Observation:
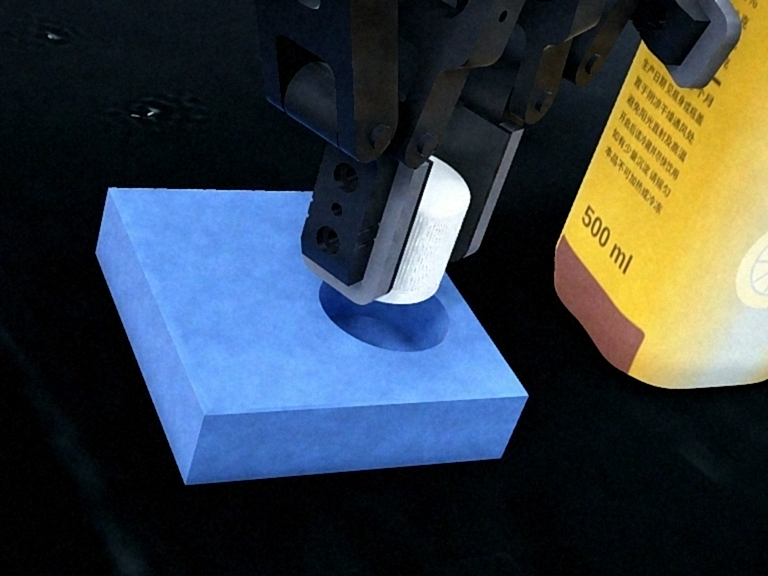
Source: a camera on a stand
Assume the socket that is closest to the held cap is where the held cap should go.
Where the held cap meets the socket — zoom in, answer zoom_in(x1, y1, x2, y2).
zoom_in(250, 150, 500, 400)
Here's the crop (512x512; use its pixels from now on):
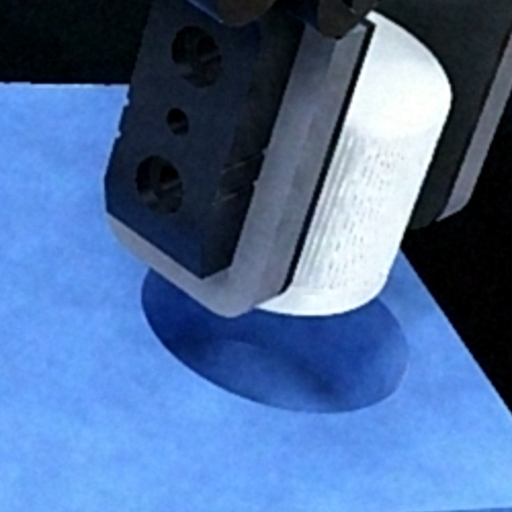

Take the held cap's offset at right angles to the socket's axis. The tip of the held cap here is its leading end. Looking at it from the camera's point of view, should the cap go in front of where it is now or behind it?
front
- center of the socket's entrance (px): [276, 323]
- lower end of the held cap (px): [266, 237]
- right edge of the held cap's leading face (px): [386, 279]
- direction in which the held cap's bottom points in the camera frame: [-0.27, 0.79, 0.55]
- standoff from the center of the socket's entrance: 0.8 cm
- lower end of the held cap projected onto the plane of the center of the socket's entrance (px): [247, 293]
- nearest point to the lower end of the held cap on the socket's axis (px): [296, 267]
